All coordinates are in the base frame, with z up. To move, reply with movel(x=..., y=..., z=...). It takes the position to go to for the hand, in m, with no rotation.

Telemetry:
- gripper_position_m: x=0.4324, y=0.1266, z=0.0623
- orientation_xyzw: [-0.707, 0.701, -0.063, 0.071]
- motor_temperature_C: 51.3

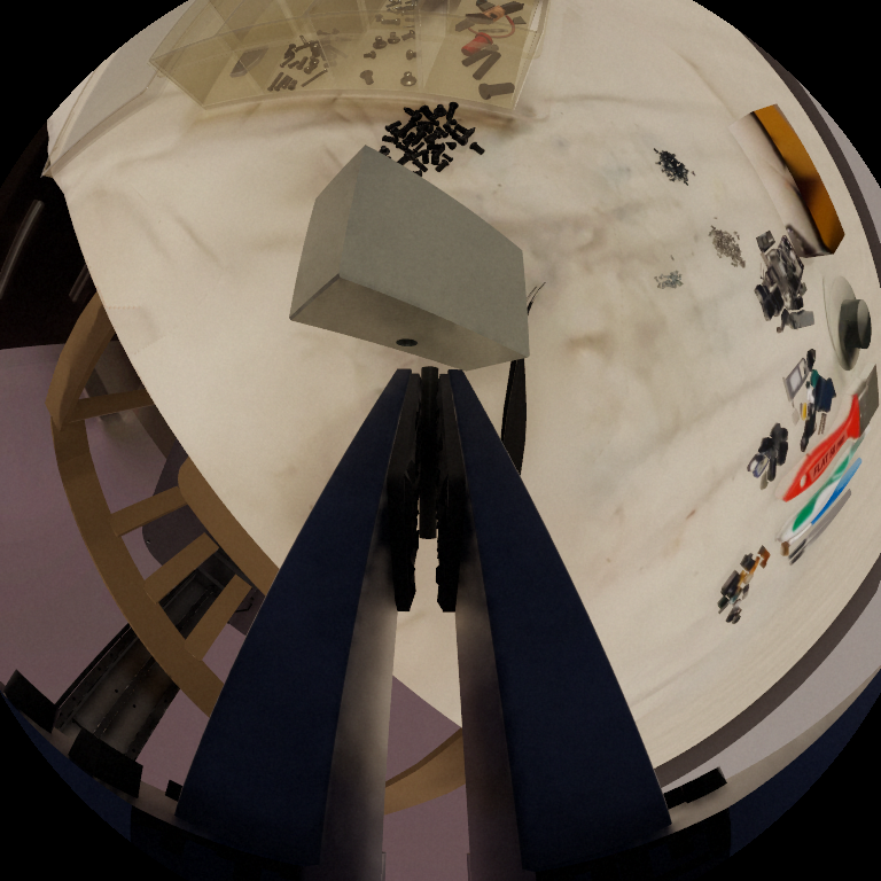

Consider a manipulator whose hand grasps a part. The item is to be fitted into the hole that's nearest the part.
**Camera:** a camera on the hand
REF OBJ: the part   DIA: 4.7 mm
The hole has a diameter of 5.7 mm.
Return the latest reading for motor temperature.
51.3 C
